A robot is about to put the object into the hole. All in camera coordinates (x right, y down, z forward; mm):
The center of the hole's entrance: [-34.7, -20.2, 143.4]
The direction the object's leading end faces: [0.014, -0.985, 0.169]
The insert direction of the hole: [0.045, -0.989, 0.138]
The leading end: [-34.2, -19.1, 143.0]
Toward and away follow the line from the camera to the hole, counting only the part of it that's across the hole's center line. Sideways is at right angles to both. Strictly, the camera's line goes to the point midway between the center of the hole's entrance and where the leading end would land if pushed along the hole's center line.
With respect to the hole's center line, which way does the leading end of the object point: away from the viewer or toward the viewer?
Away

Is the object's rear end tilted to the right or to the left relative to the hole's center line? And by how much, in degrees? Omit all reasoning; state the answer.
Right, 1°

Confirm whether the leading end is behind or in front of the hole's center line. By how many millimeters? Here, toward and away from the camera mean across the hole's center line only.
In front, 0.4 mm

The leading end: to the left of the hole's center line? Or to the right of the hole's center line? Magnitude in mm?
Right, 0.5 mm
